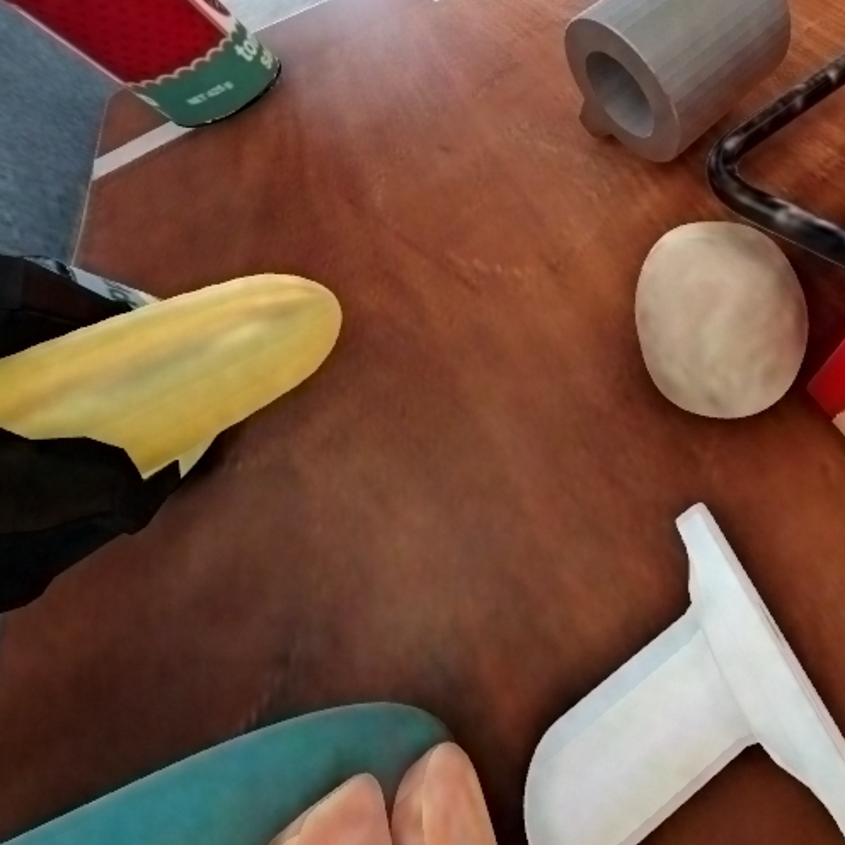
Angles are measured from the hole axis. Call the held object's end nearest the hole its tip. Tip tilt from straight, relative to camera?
15° away from the camera.
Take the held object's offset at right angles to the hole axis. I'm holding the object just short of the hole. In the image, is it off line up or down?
up
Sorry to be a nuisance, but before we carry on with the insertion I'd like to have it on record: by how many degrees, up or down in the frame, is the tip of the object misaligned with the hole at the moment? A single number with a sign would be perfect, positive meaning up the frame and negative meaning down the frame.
-16°
